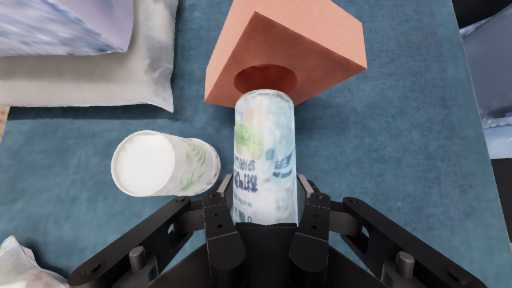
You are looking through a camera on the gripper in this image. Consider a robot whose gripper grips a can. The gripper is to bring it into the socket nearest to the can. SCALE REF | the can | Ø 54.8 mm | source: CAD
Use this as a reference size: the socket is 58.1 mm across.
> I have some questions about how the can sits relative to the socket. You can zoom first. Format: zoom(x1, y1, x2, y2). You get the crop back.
zoom(190, 60, 410, 280)
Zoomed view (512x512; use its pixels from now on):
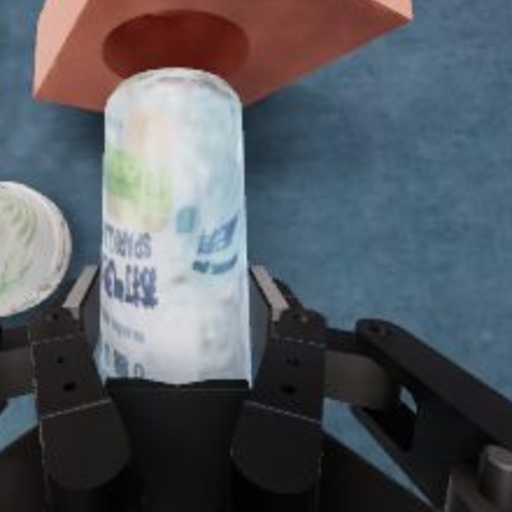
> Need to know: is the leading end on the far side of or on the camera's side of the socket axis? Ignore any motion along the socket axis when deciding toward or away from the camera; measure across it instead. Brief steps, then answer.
Leading end at (172, 95), socket at (175, 56)
Gap along the axis ≈ 12.6 mm
Pushed straight in, it lands at (172, 67)
Its miss has a component of 10.8 px away from the camera
Scale that way ≈ 1.25 px/mm
Offset = 10.8 / 1.25 = 8.6 mm
Answer: far side
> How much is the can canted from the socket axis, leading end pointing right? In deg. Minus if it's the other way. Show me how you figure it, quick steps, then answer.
Leading end at (172, 95)
50 mm back along its center line: (173, 216)
If it were straight, that would be at (173, 216)
The difference has a component of 0.1 px left
At about 2.56 px/mm, that's 0.1 / 2.56 = 0.0 mm
Its back end leans asin(0.0 / 50) = 0° that way
Answer: 0
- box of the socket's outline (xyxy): [101, 9, 250, 89]
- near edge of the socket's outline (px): (175, 9)
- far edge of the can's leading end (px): (173, 117)
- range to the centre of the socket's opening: 16.4 cm
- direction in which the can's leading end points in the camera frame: [0.00, -0.99, 0.17]
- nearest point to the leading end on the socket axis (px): (175, 86)
